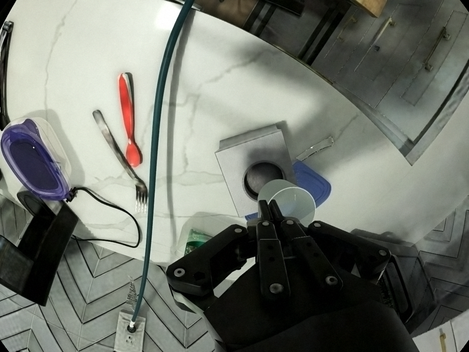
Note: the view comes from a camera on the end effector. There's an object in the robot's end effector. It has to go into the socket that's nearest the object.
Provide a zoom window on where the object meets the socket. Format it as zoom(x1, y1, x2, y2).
zoom(200, 120, 330, 250)
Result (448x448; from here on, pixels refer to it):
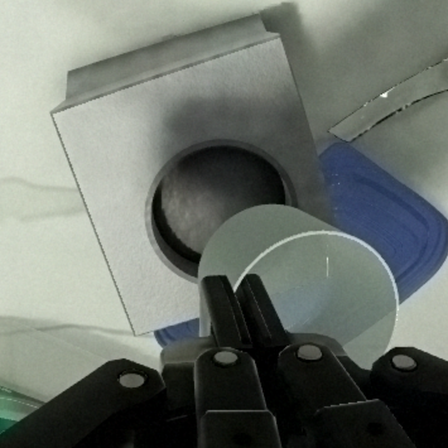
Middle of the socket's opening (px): [221, 215]
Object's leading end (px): [266, 273]
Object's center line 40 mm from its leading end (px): [305, 313]
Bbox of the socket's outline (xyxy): [150, 145, 292, 281]
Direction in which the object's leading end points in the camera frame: [-0.05, -0.15, 0.99]
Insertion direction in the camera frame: [0.08, -0.25, 0.96]
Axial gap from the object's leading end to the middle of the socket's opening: 14 mm
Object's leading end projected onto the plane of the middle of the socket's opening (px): [261, 258]
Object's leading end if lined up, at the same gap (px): [225, 228]
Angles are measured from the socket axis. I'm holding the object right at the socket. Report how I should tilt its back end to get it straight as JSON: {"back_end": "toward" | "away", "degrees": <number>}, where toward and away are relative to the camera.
{"back_end": "away", "degrees": 3}
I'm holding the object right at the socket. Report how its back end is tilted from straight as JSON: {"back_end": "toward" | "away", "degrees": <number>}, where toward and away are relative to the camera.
{"back_end": "toward", "degrees": 3}
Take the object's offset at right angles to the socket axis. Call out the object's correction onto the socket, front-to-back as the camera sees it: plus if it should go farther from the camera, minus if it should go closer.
-18 mm
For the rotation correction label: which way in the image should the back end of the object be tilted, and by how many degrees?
Left, 9°
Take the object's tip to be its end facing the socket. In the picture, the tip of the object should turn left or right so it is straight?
right
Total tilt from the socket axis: 10°
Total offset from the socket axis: 20 mm
